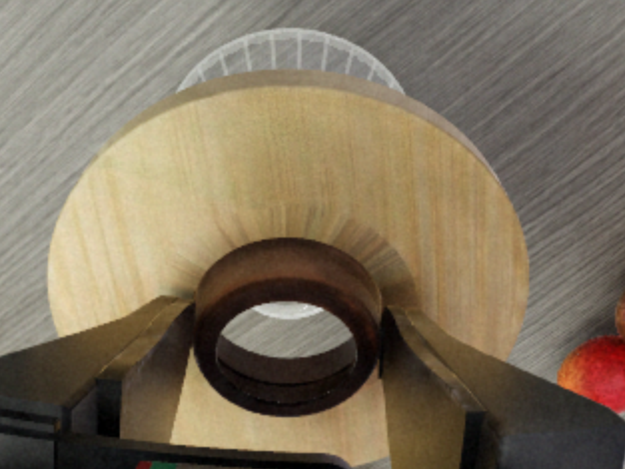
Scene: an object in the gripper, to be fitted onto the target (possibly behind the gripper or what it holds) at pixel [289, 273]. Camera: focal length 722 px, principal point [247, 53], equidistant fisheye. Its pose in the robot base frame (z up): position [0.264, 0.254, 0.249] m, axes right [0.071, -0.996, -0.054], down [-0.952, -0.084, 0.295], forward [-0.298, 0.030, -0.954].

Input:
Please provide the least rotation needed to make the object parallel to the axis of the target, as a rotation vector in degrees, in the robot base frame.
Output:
[1, 0, 0]
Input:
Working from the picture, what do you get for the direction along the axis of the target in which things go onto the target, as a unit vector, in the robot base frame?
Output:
[0.00, 0.00, -1.00]
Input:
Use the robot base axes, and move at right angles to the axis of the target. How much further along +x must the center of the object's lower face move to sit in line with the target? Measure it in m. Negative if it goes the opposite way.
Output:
-0.0040
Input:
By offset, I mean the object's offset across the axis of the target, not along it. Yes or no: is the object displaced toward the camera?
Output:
Yes
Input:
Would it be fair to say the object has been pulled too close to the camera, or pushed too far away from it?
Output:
pulled
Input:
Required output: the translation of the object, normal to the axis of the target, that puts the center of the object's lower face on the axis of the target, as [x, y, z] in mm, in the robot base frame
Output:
[-4.0, -0.7, 0.0]
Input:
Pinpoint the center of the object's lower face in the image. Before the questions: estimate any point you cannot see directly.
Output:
[288, 289]
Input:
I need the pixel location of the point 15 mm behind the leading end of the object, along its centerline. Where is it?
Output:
[287, 324]
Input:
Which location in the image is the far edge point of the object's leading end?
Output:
[286, 445]
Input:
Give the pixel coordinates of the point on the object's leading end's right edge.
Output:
[514, 283]
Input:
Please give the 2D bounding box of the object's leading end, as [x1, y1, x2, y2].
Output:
[60, 67, 516, 445]
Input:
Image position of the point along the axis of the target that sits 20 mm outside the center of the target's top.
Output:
[288, 317]
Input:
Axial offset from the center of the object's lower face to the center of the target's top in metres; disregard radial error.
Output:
0.0131 m
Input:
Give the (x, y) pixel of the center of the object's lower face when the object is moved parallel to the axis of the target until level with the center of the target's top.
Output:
[288, 261]
